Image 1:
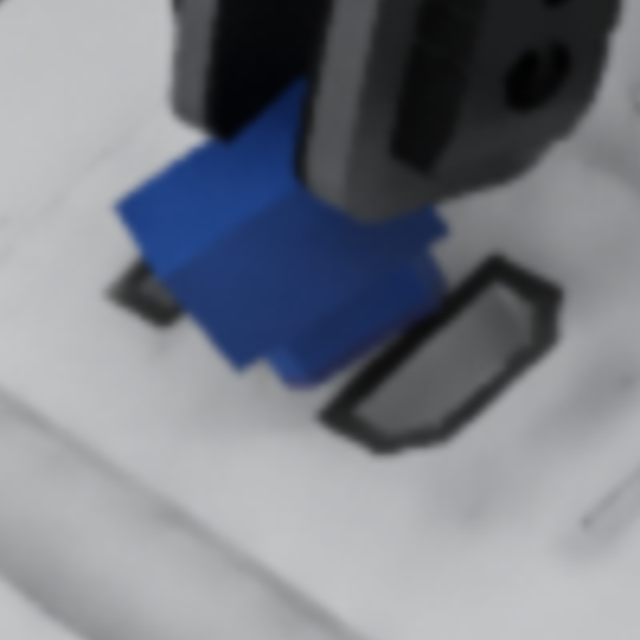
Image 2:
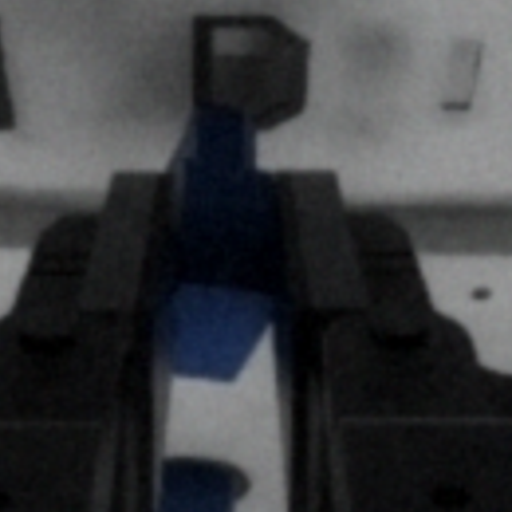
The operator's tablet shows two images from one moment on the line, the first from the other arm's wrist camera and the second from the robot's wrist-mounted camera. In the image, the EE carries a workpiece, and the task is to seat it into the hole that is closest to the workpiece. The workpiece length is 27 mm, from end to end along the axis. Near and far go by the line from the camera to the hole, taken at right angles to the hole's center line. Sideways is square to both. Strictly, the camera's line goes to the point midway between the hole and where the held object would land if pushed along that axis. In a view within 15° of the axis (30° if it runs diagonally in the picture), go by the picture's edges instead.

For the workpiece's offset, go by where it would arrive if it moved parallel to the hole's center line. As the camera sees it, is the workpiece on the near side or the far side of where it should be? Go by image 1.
the far side
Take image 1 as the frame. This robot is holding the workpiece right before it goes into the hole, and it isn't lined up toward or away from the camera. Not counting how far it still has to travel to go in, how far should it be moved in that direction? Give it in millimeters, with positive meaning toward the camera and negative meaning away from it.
+3.5 mm
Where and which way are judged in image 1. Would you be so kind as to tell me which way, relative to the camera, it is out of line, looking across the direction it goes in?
Away from the camera
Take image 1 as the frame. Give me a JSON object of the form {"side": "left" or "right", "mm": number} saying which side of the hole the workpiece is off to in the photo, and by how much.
{"side": "left", "mm": 5.0}
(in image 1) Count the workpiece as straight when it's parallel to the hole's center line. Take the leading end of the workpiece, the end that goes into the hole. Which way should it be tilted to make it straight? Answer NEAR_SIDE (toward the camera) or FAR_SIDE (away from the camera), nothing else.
NEAR_SIDE
